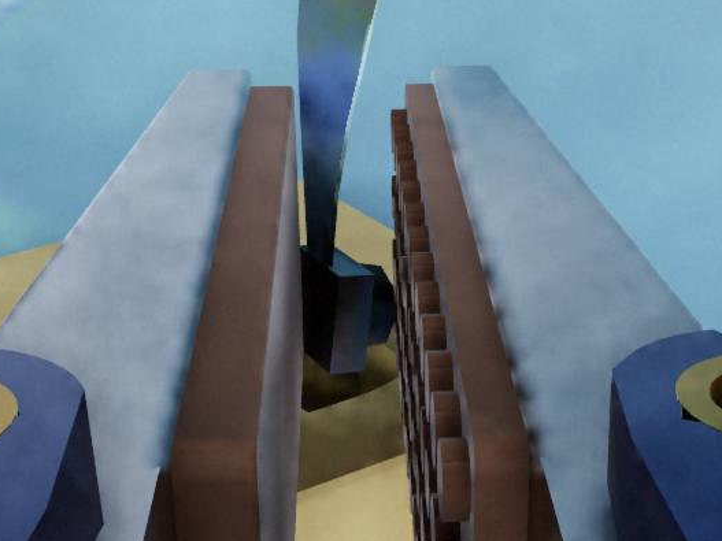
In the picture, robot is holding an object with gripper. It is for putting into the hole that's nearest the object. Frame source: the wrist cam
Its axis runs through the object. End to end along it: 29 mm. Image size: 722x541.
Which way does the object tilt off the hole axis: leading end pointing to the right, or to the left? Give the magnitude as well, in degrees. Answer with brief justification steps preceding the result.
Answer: Leading end at (340, 354)
20 mm back along its center line: (362, 90)
If it were straight, that would be at (309, 95)
The difference has a component of 53.1 px to the right
At about 14.45 px/mm, that's 53.1 / 14.45 = 3.7 mm
Its rear end leans asin(3.7 / 20) = 11° that way, so its leading end points to the left
Answer: left, 11°
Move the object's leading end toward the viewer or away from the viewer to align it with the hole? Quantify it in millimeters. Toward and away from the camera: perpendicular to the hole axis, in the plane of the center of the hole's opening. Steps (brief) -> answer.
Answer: Leading end at (340, 354), hole at (321, 365)
Gap along the axis ≈ 4.5 mm
Pushed straight in, it lands at (346, 406)
Its miss has a component of 43.8 px toward the viewer
Scale that way ≈ 5.85 px/mm
Offset = 43.8 / 5.85 = 7.5 mm
Answer: away, 7.5 mm
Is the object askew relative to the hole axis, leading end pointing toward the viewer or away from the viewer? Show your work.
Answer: If it were straight, the object would be seen about 64° from end-on
It's seen about 68° from end-on
Its rear end leans 68 - 64 = 4° away from the viewer, so its leading end points toward the viewer
Answer: toward
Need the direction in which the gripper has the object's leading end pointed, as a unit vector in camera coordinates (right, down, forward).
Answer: [-0.09, 0.93, 0.36]
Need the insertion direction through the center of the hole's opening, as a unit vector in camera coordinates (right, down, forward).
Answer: [0.09, 0.90, 0.43]
